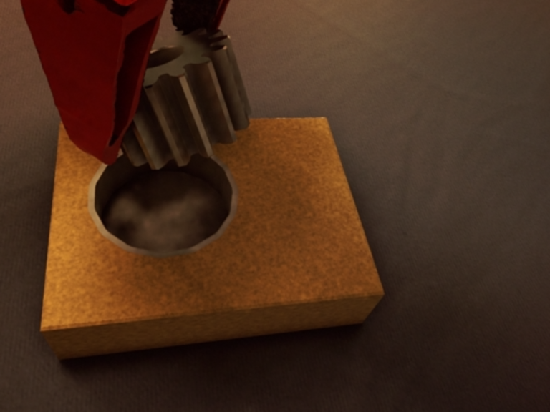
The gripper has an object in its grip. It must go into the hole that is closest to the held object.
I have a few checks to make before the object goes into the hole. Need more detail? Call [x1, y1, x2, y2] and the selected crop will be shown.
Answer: [30, 10, 310, 290]
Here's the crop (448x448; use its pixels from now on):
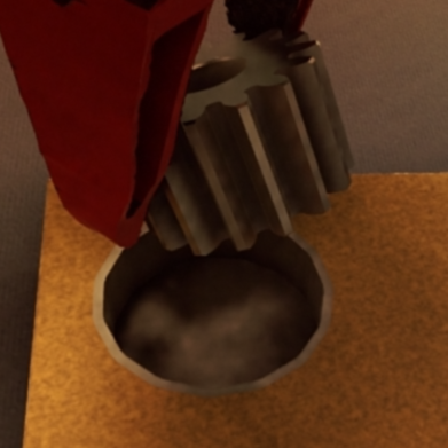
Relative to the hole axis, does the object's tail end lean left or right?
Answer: Left
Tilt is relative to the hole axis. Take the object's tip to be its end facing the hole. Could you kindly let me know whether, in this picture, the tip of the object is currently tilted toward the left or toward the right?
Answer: The tip is tilted toward the right.
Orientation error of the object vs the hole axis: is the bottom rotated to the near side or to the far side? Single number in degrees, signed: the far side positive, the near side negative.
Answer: -19.8
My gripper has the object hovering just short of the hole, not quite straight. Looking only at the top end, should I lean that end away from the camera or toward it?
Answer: Toward the camera.
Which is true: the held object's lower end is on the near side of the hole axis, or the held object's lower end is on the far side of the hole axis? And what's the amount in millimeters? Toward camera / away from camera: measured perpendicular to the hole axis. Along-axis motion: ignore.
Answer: 14.7 mm to the far side
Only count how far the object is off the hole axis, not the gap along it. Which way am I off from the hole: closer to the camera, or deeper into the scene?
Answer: Deeper into the scene.
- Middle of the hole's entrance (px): (216, 293)
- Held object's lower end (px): (253, 194)
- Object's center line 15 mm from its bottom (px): (226, 126)
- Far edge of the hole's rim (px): (216, 212)
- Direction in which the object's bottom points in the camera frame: [0.23, 0.77, 0.60]
